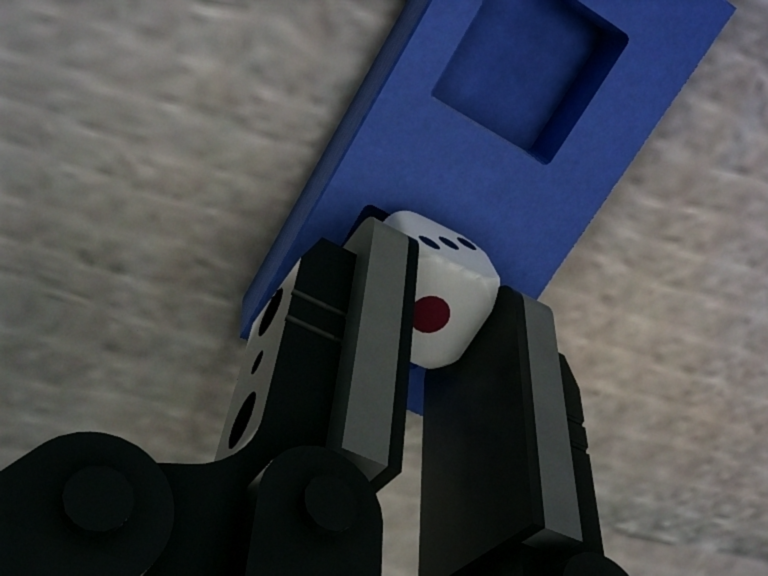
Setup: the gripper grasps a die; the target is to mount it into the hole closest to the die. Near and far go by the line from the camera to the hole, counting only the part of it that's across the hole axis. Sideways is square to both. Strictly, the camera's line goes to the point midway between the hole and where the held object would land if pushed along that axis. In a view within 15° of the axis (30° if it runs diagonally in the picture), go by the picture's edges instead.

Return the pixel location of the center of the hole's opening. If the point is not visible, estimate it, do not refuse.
x=391, y=291

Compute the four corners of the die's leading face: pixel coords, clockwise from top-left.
x=393, y=200, x=483, y=244, x=431, y=326, x=343, y=287

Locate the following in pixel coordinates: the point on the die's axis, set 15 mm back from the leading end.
x=428, y=311

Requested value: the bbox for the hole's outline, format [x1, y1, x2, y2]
[298, 201, 485, 371]

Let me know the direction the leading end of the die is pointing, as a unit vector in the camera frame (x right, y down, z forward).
[-0.10, -0.44, 0.89]

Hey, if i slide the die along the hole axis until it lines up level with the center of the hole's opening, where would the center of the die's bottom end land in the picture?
x=411, y=263

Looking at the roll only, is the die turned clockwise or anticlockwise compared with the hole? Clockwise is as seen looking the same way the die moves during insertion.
anticlockwise

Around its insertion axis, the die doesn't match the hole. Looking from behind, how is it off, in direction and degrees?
Counter-clockwise by 2°

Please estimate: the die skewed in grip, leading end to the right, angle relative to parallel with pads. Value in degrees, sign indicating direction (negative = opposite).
1

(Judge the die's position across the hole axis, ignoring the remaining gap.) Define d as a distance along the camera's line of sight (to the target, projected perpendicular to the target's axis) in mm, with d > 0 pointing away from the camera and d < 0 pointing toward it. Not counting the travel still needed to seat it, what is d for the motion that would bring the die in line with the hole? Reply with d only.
3

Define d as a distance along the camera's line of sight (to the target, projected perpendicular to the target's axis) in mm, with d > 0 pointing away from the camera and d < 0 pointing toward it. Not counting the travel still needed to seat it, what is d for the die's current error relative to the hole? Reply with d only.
-3

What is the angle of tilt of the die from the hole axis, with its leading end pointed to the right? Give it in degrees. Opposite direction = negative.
3

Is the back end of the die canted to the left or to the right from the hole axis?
left

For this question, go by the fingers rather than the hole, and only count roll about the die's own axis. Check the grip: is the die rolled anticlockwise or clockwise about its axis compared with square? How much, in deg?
anticlockwise, 2°
